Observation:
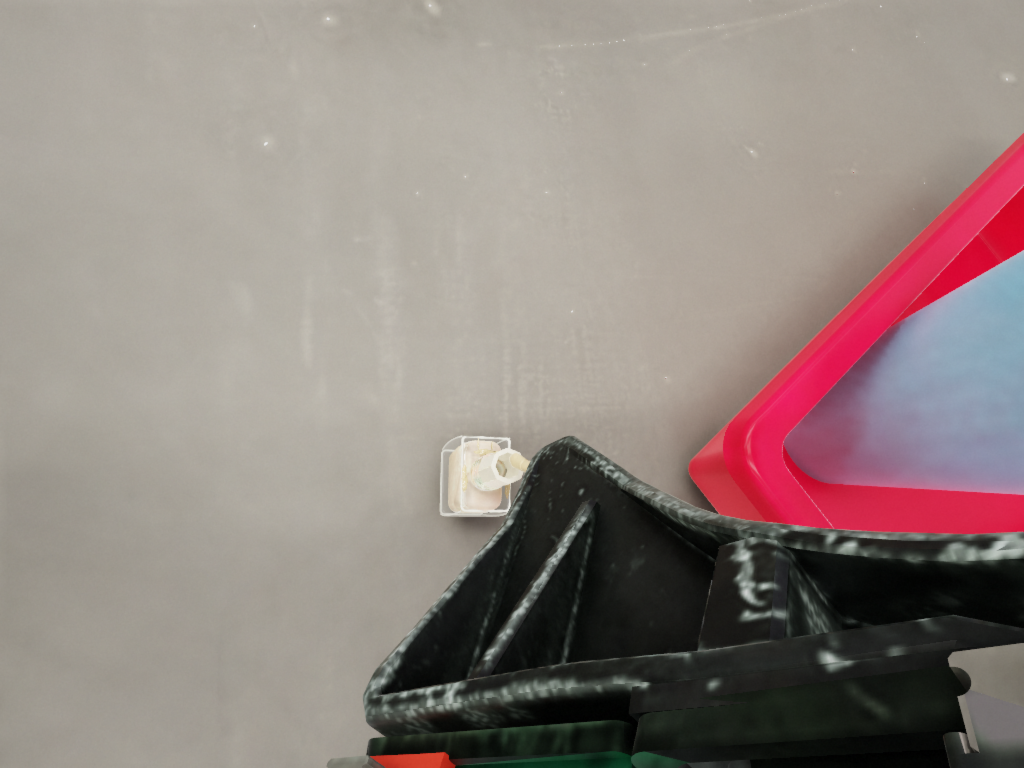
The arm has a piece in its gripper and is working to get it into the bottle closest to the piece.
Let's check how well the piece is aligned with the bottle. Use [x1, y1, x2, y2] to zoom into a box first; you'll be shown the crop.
[470, 410, 570, 510]
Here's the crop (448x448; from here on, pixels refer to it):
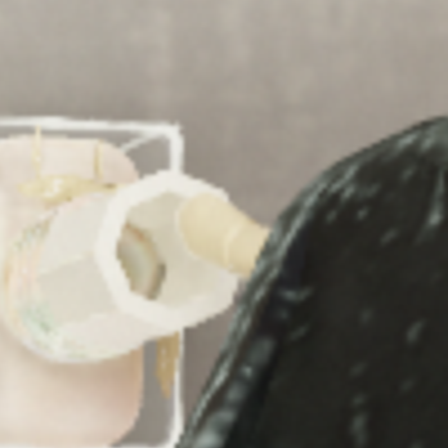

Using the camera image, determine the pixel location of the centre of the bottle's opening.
[171, 250]

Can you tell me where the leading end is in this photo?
[187, 216]

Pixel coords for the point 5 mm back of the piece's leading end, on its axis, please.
[217, 233]

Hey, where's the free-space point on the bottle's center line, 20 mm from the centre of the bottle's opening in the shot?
[263, 216]

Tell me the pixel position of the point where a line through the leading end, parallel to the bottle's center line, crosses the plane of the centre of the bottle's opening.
[173, 222]

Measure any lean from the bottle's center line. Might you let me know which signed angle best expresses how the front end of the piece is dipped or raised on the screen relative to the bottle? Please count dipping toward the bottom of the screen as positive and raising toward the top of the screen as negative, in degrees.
-21°

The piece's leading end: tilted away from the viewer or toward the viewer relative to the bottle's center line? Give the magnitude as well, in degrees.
0°

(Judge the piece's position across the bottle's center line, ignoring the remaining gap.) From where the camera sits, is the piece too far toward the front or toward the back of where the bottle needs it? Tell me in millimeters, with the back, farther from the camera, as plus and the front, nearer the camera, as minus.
+0.8 mm

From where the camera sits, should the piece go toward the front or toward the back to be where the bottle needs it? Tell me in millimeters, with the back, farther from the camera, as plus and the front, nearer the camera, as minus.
-0.8 mm

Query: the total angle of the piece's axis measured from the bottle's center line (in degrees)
21
